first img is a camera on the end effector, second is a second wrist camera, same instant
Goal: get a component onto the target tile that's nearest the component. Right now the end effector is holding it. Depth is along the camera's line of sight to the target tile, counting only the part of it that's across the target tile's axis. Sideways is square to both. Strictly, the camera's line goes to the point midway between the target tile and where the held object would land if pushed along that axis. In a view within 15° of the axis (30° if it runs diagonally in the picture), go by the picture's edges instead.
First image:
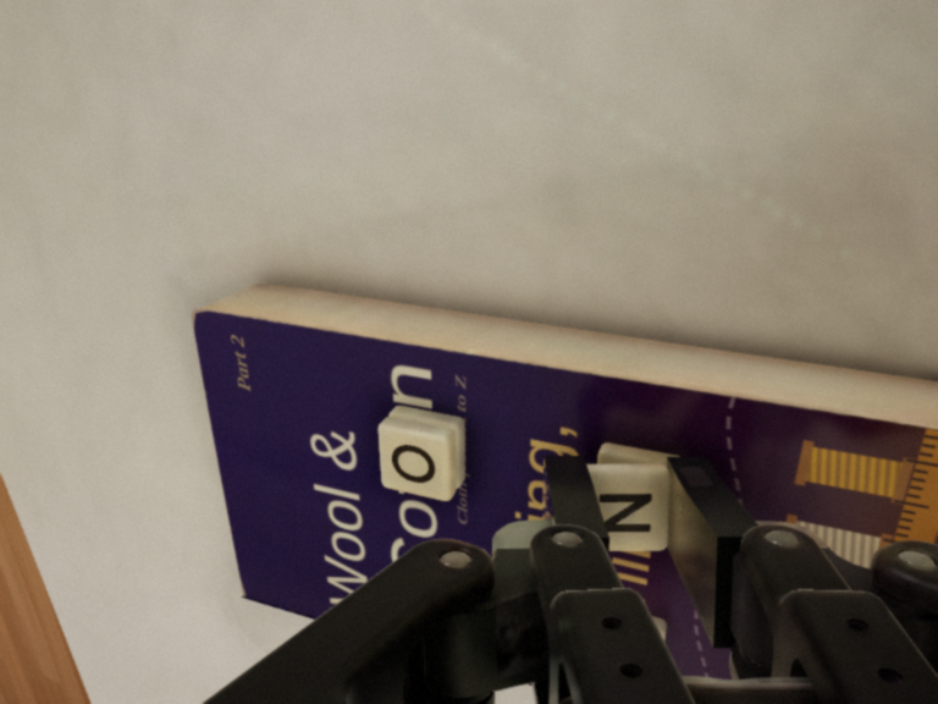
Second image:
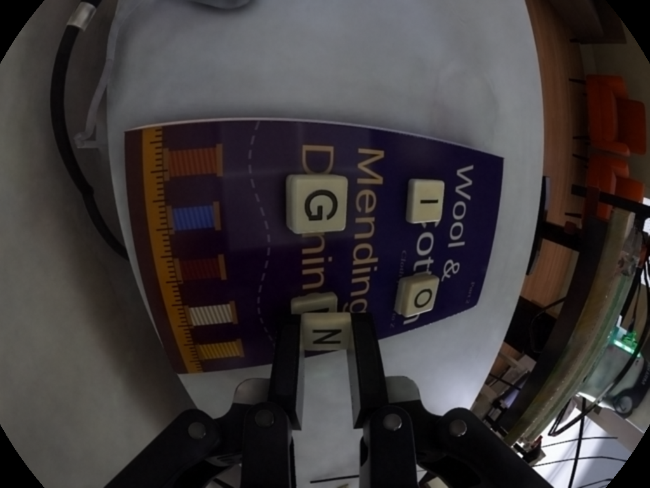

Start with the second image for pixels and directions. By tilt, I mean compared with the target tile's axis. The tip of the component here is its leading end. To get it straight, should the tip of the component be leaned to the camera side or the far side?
Lean it 2° to the far side.
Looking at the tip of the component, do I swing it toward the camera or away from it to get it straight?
Away
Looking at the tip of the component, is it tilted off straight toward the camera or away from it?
Toward
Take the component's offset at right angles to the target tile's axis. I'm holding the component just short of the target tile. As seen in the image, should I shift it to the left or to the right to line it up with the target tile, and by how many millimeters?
To the left, 1.5 mm
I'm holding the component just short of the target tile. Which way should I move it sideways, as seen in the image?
Left.
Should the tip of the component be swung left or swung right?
It should be swung left.
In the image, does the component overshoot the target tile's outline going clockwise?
No.
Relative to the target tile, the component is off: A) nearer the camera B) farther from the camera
B
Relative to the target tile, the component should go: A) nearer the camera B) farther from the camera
A
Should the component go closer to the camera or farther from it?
Closer
